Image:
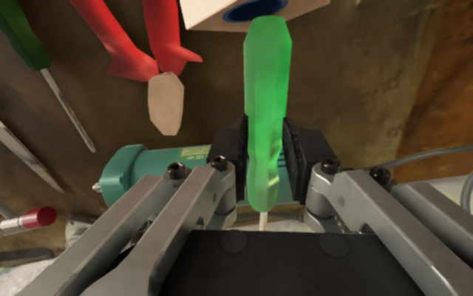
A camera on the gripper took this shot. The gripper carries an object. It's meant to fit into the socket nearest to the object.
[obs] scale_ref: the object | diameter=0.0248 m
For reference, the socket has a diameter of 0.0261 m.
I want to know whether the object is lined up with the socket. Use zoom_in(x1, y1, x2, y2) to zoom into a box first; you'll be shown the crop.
zoom_in(110, 0, 360, 250)
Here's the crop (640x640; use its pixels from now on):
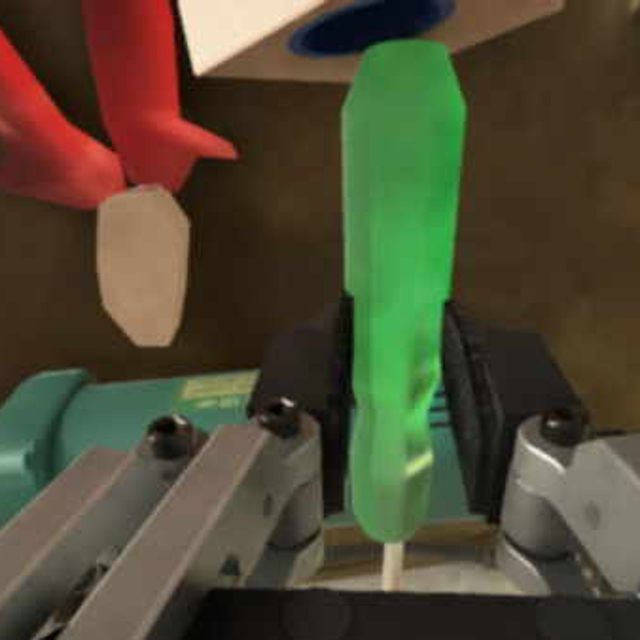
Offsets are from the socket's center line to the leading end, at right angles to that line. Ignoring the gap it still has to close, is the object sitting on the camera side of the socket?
No
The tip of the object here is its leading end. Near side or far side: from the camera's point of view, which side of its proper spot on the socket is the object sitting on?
Far side
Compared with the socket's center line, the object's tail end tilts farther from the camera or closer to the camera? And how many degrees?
0 deg
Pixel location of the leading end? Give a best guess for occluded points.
(405, 50)
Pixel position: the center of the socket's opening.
(370, 29)
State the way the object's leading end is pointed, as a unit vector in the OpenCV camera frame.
[0.00, -0.95, -0.30]
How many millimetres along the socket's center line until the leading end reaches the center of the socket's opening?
2.9 mm
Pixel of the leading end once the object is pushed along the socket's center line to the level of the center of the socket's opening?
(403, 34)
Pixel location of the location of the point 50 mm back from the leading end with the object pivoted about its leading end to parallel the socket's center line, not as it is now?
(437, 298)
